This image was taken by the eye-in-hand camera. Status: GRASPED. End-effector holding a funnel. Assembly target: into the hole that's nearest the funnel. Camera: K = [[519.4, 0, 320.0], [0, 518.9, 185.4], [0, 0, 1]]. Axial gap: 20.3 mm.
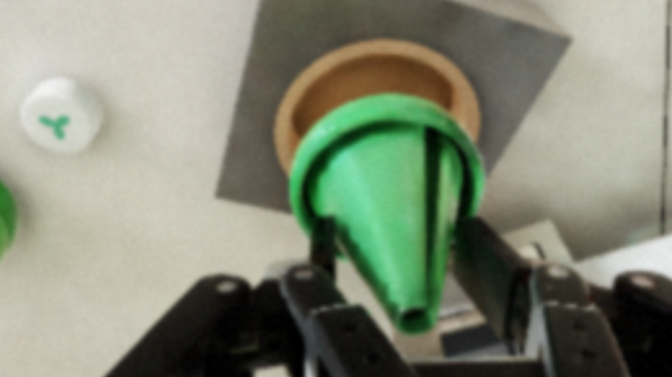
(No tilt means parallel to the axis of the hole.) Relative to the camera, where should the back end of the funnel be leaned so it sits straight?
Away from the camera
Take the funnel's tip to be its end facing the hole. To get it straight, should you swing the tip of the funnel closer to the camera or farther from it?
closer
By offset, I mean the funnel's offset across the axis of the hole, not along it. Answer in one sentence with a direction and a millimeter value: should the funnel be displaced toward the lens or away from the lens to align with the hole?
It should be displaced 6.2 mm toward the lens.
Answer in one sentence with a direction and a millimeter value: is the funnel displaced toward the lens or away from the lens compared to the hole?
It is displaced 6.2 mm away from the lens.
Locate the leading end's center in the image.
[383, 180]
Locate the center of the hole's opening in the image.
[376, 138]
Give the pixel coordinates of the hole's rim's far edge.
[389, 204]
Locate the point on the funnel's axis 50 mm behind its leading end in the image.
[404, 272]
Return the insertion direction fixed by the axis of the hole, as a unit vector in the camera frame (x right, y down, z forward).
[-0.02, -0.61, 0.80]
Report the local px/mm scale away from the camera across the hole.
2.1
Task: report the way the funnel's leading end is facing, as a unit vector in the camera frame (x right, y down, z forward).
[-0.02, -0.55, 0.84]
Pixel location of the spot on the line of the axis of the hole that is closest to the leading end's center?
[382, 167]
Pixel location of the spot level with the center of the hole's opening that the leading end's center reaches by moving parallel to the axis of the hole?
[378, 150]
